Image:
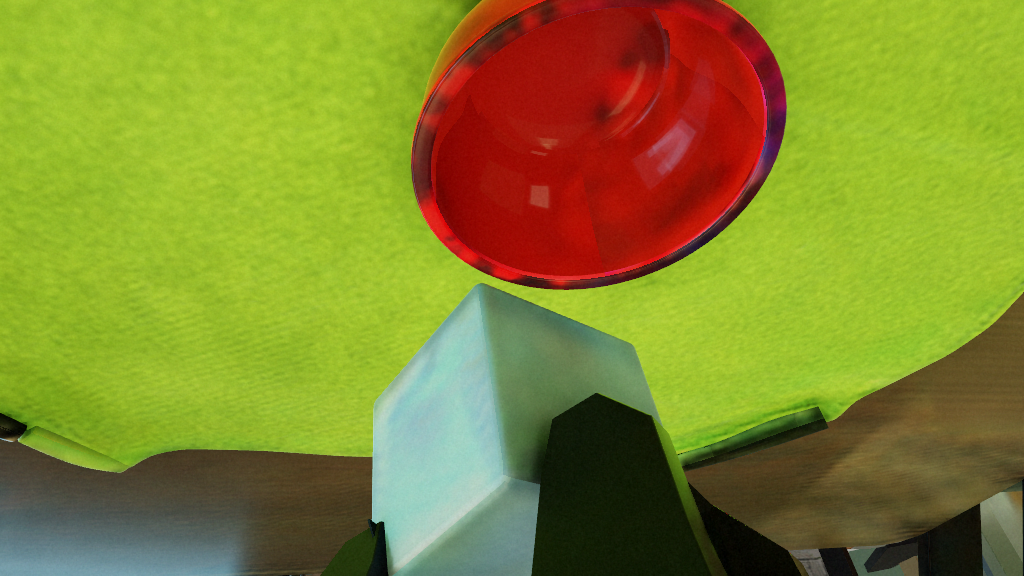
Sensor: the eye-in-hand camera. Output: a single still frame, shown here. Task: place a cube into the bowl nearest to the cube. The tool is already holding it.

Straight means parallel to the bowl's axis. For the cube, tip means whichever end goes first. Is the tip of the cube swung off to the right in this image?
No.

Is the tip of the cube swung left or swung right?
It's swung left.

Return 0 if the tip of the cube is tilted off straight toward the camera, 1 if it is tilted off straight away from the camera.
1

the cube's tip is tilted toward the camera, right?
no

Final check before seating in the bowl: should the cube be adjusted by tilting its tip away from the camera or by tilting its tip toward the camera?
It should be adjusted by tilting its tip 5° toward the camera.

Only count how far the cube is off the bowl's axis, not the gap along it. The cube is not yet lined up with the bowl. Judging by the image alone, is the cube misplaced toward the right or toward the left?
Toward the left

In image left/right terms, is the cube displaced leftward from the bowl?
Yes

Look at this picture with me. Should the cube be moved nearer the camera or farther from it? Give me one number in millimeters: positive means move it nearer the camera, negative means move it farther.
+11.5 mm

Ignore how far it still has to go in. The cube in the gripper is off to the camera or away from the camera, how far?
Away from the camera, 11.5 mm.

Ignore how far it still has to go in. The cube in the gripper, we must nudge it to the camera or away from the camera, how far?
To the camera, 11.5 mm.
